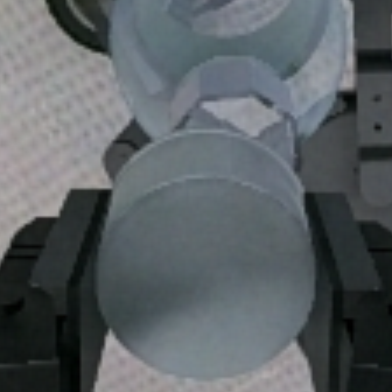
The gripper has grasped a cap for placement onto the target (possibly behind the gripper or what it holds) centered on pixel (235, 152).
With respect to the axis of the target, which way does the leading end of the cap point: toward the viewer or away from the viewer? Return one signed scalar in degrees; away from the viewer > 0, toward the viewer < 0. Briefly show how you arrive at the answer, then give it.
If it were straight, the cap would be seen about 30° from end-on
It's seen about 22° from end-on
Its rear end leans 30 - 22 = 8° toward the viewer, so its leading end points away from the viewer
Final answer: 8
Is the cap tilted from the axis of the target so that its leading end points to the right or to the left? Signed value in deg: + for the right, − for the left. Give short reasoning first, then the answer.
Leading end at (207, 224)
20 mm back along its center line: (206, 278)
If it were straight, that would be at (206, 293)
The difference has a component of 0.5 px to the right
At about 6.91 px/mm, that's 0.5 / 6.91 = 0.1 mm
Its rear end leans asin(0.1 / 20) = 0° that way
Final answer: 0
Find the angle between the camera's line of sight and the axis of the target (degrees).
25°
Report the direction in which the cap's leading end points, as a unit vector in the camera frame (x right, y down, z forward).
[-0.02, -0.19, 0.98]
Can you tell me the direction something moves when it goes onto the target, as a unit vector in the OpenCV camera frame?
[-0.02, -0.31, 0.95]
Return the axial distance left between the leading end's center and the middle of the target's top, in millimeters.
28.2 mm
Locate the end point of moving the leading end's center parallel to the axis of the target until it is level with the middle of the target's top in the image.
(208, 151)
